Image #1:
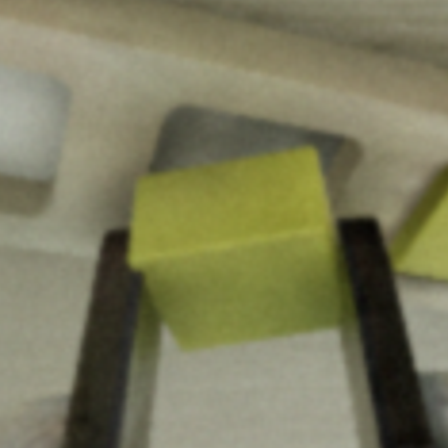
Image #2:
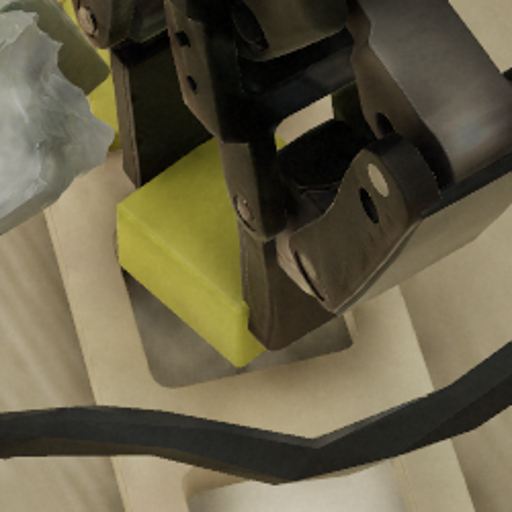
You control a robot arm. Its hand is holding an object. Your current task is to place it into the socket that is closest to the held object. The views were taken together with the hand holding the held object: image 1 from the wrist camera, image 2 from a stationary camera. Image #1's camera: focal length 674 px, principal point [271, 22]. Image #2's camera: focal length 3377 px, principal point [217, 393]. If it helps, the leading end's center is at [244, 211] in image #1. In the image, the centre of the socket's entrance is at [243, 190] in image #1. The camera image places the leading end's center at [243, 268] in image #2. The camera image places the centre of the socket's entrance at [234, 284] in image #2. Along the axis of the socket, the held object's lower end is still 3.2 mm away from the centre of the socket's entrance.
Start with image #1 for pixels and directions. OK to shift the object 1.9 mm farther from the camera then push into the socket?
Not yet. That move goes the wrong way. Swing the object's back end 3.1° closer to the camera, pivoting on its leading end. Roll it 29.0° clockwise, as seen from its back end. Shift the object 1.9 mm closer to the camera. Then guide it straight in.

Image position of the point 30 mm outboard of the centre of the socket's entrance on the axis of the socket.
[244, 351]

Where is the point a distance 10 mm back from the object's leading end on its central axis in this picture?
[245, 261]

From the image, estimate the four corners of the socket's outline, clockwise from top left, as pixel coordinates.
[169, 100], [371, 141], [302, 262], [128, 234]

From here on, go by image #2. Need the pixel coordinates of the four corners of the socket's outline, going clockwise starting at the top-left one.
[108, 224], [310, 179], [364, 345], [155, 393]

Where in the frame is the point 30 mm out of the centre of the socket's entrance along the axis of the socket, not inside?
[228, 181]

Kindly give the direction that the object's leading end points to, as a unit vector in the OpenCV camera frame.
[0.00, 0.57, 0.82]

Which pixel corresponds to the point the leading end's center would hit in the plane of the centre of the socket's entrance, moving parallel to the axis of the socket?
[243, 279]

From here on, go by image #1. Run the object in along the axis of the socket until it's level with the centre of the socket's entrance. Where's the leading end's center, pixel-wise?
[243, 197]
